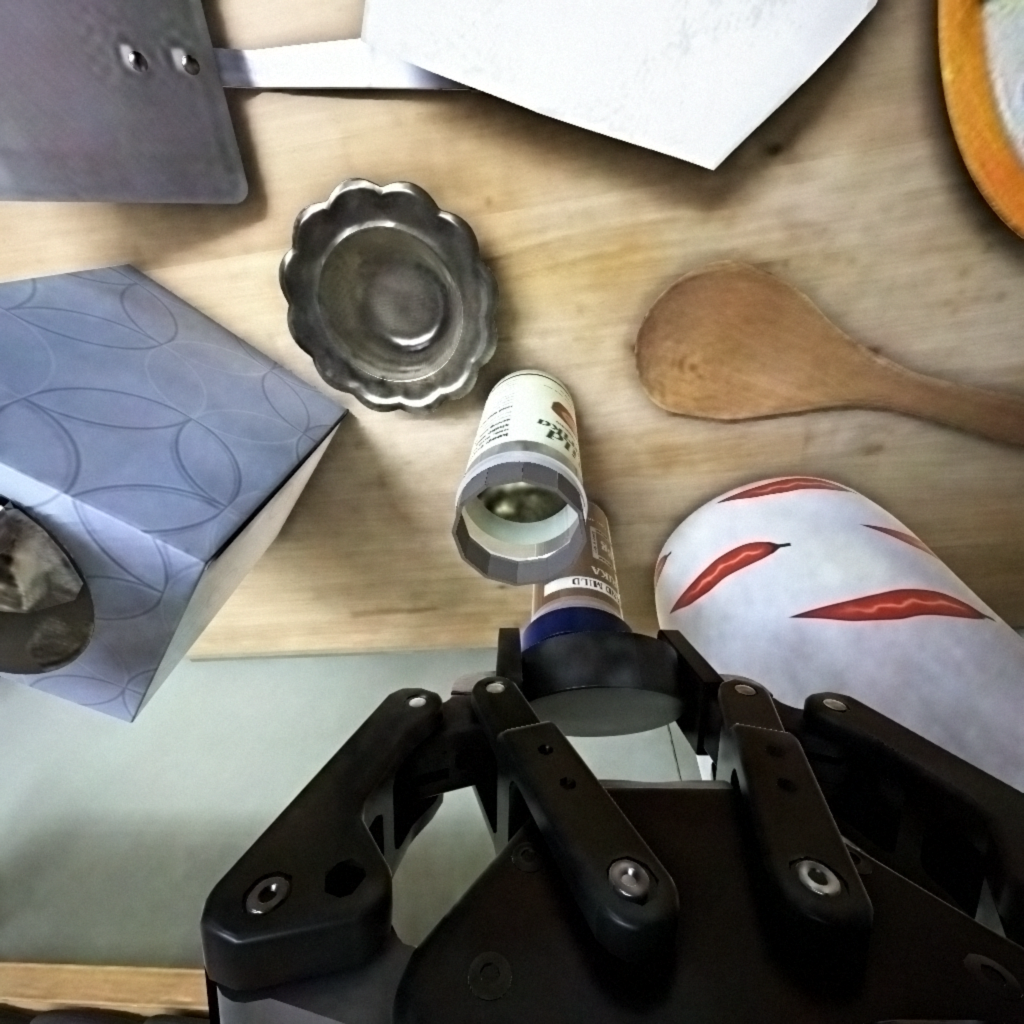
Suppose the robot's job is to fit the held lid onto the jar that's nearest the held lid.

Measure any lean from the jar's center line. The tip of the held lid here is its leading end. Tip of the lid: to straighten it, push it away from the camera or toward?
Away
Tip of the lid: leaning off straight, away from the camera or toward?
Toward
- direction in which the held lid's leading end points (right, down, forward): [0.00, -0.78, 0.63]
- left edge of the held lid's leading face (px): (513, 667)
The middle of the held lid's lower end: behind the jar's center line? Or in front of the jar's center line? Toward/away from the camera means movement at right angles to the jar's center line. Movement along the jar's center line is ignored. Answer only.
behind
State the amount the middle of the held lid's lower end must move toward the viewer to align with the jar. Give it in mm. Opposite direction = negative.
+30.7
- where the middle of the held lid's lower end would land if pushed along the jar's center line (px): (587, 601)
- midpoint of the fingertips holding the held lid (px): (584, 651)
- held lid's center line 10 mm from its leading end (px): (597, 697)
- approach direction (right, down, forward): [0.06, -0.56, 0.82]
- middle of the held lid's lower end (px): (593, 665)
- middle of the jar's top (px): (518, 536)
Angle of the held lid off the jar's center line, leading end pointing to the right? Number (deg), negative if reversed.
-2
